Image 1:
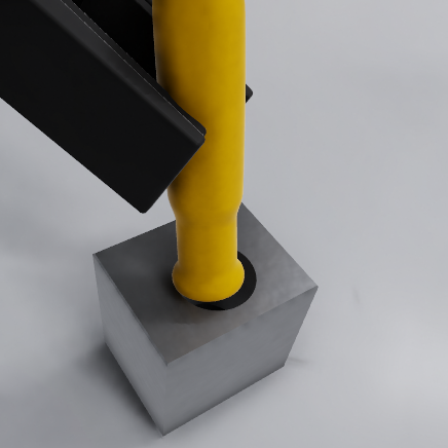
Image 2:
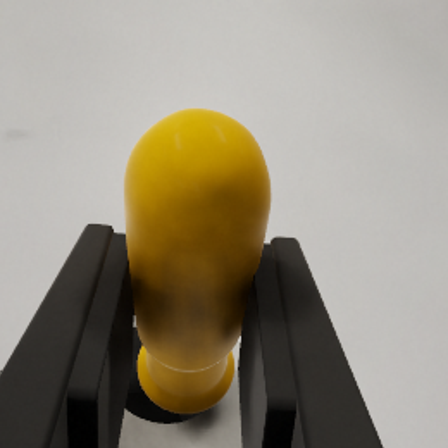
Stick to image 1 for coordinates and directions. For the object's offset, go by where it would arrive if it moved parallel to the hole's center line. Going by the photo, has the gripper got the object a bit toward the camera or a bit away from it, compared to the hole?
A bit toward the camera, 4.0 mm.

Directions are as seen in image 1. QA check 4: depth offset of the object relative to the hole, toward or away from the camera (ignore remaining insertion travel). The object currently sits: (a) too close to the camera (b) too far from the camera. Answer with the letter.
a

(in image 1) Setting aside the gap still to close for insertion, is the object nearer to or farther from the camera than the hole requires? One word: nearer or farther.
nearer

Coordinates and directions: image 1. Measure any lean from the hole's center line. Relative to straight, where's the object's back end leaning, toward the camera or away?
It's leaning away from the camera.

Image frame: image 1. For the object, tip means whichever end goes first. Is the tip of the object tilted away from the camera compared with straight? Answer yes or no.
no

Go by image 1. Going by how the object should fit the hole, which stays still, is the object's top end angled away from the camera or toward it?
The top end is angled 14 degrees away from the camera.

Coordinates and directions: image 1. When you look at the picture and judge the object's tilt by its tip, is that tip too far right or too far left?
The tip is too far right.

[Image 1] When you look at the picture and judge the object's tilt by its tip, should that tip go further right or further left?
The tip should go further left.

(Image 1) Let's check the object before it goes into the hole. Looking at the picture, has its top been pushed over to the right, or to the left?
Left

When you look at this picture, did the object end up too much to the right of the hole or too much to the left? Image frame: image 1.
left
